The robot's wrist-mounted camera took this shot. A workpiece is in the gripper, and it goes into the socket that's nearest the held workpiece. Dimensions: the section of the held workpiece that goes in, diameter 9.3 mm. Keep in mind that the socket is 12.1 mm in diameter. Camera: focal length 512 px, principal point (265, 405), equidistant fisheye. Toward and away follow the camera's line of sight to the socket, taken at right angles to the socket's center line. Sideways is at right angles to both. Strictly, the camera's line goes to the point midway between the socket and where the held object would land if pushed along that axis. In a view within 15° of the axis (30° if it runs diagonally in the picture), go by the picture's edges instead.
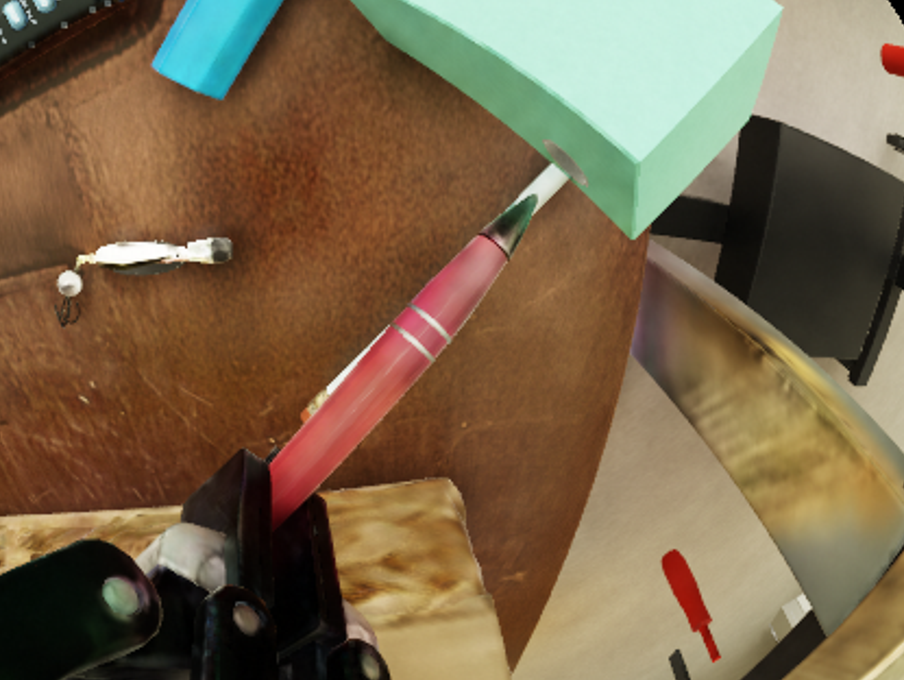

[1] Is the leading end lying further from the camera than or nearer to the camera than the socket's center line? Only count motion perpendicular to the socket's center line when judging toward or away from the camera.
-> nearer
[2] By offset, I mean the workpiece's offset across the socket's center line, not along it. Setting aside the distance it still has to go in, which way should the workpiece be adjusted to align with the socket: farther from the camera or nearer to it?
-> Farther
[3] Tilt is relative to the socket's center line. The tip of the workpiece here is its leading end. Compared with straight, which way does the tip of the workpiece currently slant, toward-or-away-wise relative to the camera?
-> Away from the camera
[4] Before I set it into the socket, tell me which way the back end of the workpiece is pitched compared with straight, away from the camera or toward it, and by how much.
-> Toward the camera by 18°
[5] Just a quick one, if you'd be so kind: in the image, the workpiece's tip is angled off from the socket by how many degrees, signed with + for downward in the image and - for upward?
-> -5°
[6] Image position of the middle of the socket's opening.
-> (565, 162)
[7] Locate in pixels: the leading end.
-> (538, 192)
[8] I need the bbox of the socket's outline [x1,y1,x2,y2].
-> [545, 141, 585, 183]
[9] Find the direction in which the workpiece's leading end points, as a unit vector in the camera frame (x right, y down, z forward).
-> [0.64, -0.74, -0.20]
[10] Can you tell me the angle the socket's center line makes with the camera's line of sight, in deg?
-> 76°
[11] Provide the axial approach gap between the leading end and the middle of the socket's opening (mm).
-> 10.4 mm
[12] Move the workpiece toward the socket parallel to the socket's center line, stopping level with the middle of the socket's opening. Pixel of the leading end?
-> (570, 160)
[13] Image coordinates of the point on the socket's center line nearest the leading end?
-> (534, 193)
